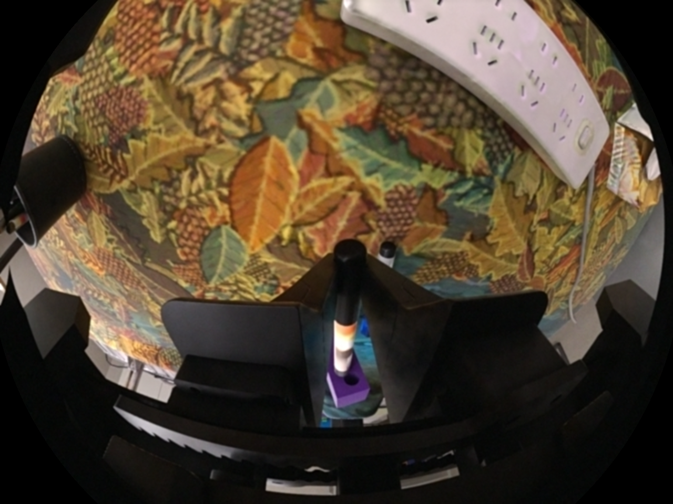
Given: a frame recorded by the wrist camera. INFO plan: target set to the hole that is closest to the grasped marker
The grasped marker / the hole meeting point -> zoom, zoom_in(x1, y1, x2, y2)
zoom_in(290, 340, 390, 440)
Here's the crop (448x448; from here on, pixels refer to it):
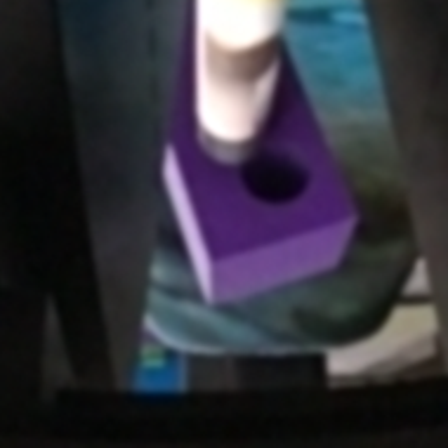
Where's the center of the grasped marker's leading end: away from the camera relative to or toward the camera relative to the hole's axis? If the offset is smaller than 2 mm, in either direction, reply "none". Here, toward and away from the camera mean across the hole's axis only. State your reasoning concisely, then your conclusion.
Leading end at [231, 137], hole at [276, 170]
Gap along the axis ≈ 1.9 mm
Pushed straight in, it lands at [231, 140]
Its miss has a component of 25.9 px away from the camera
Scale that way ≈ 4.89 px/mm
Offset = 25.9 / 4.89 = 5.3 mm
Final answer: Away
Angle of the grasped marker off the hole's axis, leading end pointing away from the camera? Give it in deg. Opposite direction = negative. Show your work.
If it were straight, the grasped marker would be seen about 21° from end-on
It's seen about 20° from end-on
Its tail end leans 21 - 20 = 1° toward the camera, so its leading end points away from the camera
Final answer: 1
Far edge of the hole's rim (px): [279, 138]
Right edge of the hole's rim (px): [312, 173]
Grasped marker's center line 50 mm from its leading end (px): [240, 21]
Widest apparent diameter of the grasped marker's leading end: 63 px
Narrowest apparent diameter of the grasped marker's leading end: 57 px
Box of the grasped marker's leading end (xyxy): [200, 109, 263, 165]
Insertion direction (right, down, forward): [0.00, 0.76, 0.65]
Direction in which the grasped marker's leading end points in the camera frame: [-0.01, 0.75, 0.66]
